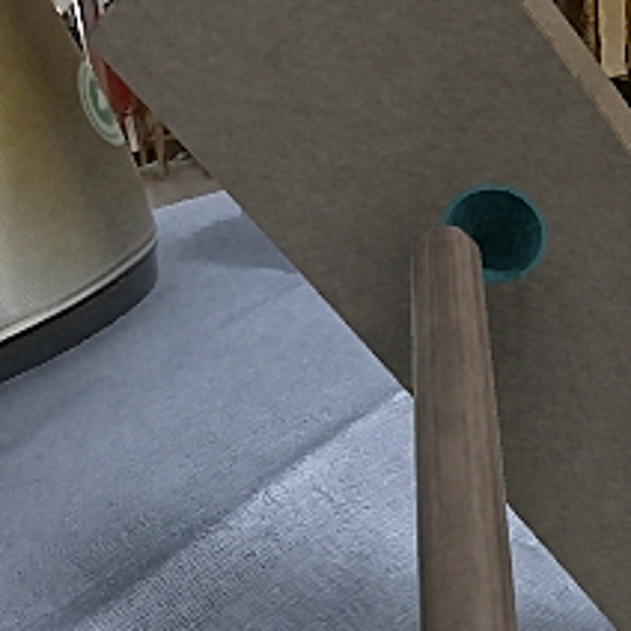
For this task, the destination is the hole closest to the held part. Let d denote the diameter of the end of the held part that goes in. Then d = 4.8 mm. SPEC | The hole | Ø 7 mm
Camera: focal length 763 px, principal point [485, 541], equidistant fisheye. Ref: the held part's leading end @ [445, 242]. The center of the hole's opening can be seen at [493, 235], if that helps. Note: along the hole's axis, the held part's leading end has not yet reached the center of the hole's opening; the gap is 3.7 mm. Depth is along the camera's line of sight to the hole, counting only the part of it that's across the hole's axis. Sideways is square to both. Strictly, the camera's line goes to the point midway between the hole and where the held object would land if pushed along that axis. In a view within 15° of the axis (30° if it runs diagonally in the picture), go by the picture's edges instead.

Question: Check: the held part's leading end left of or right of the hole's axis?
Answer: Left

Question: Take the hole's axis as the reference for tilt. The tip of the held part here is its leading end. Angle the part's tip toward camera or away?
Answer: away

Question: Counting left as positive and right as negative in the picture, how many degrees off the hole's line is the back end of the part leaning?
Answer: -18°

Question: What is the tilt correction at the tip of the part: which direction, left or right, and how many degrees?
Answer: Right, 18°
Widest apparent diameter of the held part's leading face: 67 px
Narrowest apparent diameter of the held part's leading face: 49 px
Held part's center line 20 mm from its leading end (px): [460, 494]
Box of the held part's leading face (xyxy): [411, 217, 478, 266]
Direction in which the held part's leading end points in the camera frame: [-0.07, -0.90, 0.44]
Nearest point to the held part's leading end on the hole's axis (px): [487, 252]
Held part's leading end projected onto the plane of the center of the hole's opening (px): [453, 226]
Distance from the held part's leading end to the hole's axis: 3.0 mm
